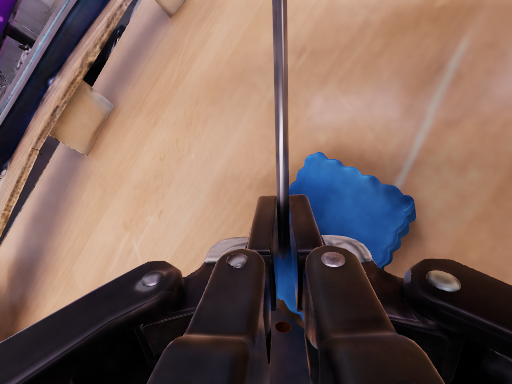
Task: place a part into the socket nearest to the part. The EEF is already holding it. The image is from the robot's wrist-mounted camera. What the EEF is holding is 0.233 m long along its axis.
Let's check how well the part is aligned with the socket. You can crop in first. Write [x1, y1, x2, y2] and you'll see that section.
[170, 164, 390, 384]
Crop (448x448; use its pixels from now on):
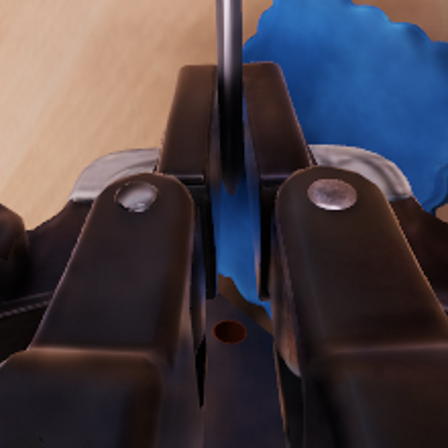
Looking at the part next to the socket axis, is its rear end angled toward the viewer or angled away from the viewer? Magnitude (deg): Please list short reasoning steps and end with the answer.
If it were straight, the part would be seen about 64° from end-on
It's seen about 59° from end-on
Its rear end leans 64 - 59 = 5° toward the viewer, so its leading end points away from the viewer
Answer: 5 degrees toward
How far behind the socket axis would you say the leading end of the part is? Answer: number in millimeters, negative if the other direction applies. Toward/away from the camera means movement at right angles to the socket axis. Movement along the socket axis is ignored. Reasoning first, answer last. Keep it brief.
Leading end at (231, 193), socket at (229, 331)
Gap along the axis ≈ 28.5 mm
Pushed straight in, it lands at (228, 324)
Its miss has a component of 7.1 px away from the viewer
Scale that way ≈ 3.57 px/mm
Offset = 7.1 / 3.57 = 2.0 mm
Answer: +2.0
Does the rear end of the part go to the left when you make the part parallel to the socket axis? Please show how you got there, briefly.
Leading end at (231, 193)
20 mm back along its center line: (228, 94)
If it were straight, that would be at (233, 92)
The difference has a component of 5.7 px to the left
At about 5.49 px/mm, that's 5.7 / 5.49 = 1.0 mm
Its rear end leans asin(1.0 / 20) = 3° that way, so its leading end points to the right
Answer: No
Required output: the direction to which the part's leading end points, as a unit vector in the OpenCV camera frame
[0.06, 0.96, 0.26]
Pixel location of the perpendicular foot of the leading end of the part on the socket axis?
(232, 198)
